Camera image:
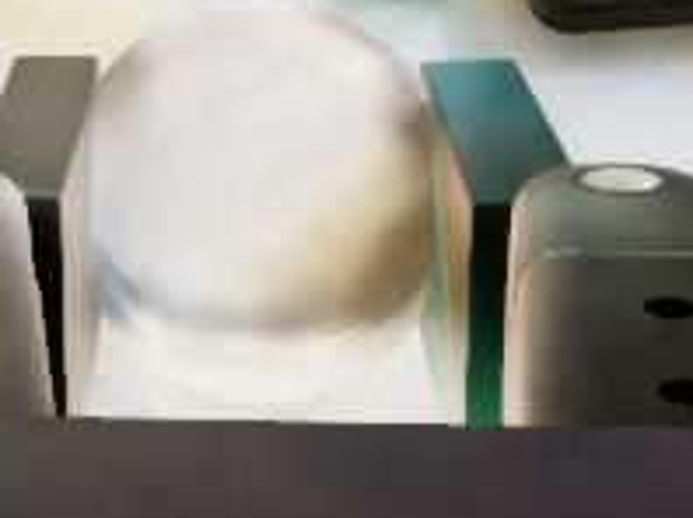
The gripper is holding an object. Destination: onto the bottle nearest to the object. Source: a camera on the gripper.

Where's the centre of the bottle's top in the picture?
(277, 309)

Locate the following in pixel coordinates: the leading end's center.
(259, 234)

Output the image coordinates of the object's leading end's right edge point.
(439, 263)

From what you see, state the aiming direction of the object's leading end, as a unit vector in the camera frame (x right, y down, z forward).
[0.04, 0.36, 0.93]

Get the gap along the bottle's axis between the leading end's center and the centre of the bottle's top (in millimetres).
3.2 mm

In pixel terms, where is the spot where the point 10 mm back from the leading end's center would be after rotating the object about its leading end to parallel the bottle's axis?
(268, 179)

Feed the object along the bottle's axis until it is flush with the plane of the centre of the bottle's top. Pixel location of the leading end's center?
(256, 251)

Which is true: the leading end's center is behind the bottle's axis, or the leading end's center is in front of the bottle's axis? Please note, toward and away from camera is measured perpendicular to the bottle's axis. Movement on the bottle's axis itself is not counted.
Behind

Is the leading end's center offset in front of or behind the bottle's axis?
Behind

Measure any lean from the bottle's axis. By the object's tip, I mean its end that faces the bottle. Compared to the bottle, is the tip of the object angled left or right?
Right.

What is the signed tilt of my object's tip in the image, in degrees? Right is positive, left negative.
2°

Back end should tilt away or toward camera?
away

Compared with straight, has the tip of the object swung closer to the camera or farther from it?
farther
